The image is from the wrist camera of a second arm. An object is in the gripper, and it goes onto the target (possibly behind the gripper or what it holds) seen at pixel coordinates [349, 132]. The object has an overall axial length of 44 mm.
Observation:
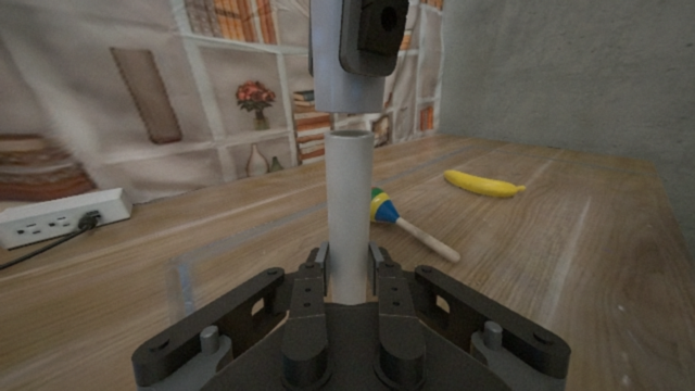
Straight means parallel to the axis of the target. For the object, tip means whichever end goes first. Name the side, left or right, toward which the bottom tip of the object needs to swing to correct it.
right
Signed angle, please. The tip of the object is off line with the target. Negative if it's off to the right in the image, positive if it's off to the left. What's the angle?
1.7°
